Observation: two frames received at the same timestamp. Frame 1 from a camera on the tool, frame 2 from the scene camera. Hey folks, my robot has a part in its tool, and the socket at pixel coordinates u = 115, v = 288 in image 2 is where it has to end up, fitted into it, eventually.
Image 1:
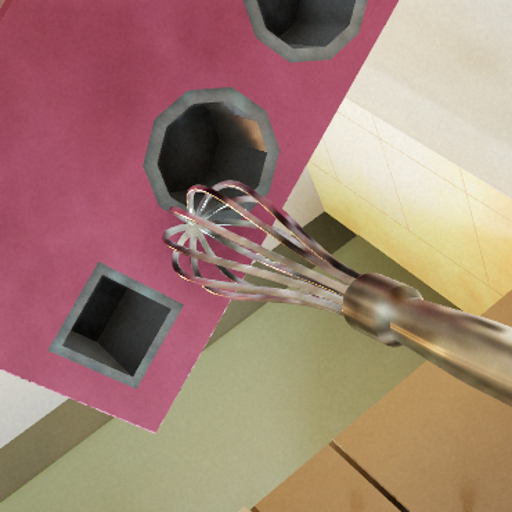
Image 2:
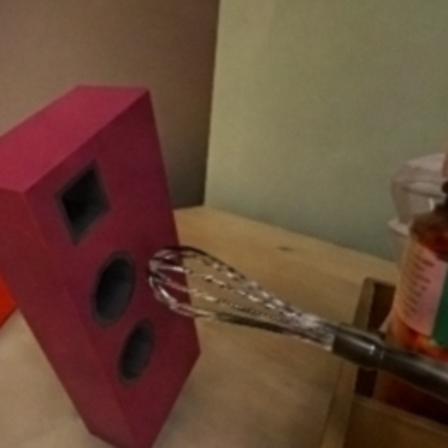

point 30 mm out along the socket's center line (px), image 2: (193, 314)
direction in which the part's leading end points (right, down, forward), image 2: [-0.81, -0.24, 0.53]
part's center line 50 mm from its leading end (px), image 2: (315, 329)
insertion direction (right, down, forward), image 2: [-0.85, -0.17, 0.49]
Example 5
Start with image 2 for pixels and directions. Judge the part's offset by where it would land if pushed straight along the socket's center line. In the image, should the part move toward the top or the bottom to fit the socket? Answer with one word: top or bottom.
bottom
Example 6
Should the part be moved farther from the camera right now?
Yes
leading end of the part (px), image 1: (194, 224)
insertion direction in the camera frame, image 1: [-0.54, -0.25, 0.80]
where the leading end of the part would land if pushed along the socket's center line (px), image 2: (110, 254)
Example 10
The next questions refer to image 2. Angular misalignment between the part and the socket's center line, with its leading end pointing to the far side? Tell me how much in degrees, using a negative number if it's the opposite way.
2
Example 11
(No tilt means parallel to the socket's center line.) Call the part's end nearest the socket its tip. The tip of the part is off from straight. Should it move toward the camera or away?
toward
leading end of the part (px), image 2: (151, 266)
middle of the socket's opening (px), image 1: (213, 158)
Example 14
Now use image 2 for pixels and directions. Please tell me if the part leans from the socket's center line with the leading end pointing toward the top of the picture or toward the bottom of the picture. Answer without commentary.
up
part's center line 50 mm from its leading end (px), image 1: (345, 292)
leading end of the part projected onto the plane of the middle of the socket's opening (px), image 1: (165, 210)
